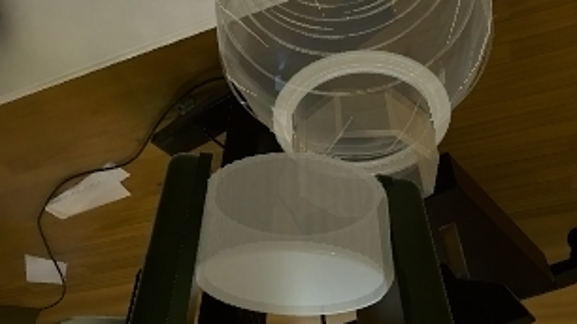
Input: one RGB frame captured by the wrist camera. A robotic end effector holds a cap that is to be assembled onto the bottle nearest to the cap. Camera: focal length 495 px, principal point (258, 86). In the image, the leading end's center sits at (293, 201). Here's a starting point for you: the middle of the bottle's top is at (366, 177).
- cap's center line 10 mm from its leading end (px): (292, 263)
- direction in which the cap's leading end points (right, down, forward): [0.05, -0.76, 0.65]
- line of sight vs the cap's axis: 62°
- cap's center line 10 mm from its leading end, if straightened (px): (292, 258)
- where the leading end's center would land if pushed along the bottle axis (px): (293, 178)
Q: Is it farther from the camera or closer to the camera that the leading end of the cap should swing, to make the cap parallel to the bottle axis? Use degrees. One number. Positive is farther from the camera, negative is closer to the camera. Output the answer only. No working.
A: 9
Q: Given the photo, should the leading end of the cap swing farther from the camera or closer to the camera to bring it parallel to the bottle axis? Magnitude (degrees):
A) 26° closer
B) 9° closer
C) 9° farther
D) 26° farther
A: C
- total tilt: 9°
